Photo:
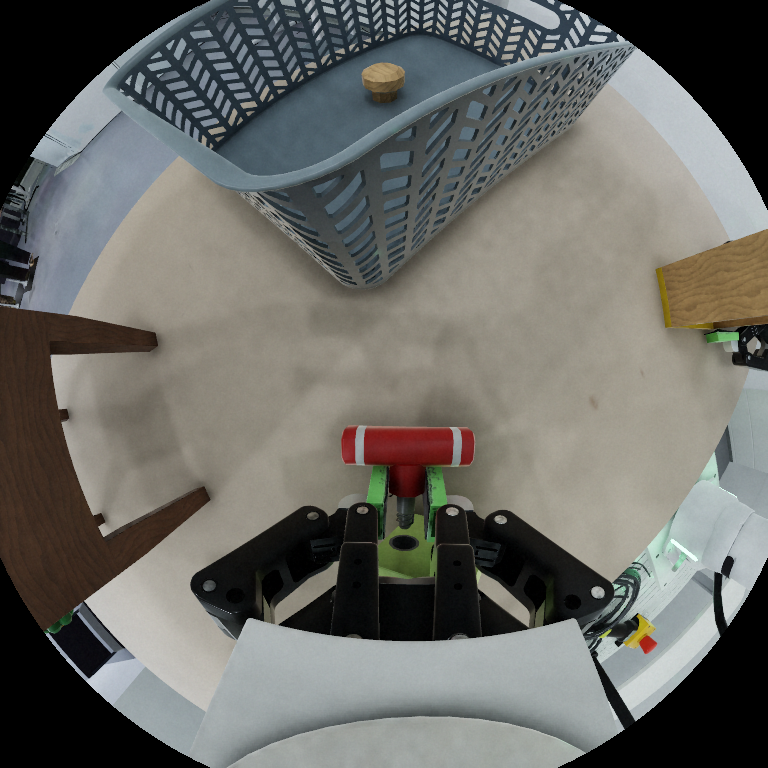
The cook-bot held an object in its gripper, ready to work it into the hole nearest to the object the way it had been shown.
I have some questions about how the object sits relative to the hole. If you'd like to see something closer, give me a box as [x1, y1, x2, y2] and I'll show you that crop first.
[350, 430, 470, 550]
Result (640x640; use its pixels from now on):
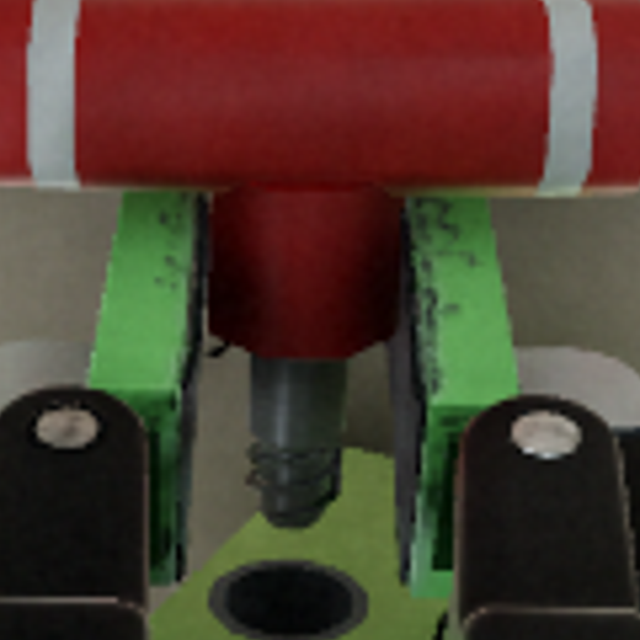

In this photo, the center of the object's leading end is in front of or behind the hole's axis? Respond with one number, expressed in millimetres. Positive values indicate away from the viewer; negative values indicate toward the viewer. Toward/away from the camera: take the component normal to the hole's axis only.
1.8

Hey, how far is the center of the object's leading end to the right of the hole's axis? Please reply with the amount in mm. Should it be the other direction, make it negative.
-0.2
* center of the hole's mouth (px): (288, 600)
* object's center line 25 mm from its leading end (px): (302, 302)
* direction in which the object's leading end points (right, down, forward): [-0.01, 1.00, 0.06]
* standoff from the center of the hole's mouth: 9.2 mm
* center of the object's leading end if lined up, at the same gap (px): (293, 528)
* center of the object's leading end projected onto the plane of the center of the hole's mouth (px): (287, 591)
